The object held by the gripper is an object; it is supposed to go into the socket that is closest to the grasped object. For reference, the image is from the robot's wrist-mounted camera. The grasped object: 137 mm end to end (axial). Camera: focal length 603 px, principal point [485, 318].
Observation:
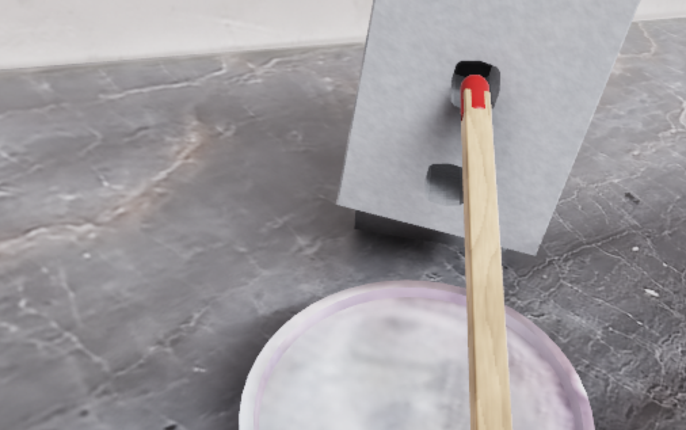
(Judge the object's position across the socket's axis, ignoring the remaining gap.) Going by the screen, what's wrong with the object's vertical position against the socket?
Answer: It's high
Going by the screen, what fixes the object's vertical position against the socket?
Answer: Bring it lower
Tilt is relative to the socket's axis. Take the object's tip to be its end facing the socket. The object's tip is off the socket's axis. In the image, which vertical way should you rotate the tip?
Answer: Down
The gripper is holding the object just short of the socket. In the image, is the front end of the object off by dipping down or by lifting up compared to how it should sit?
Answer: up
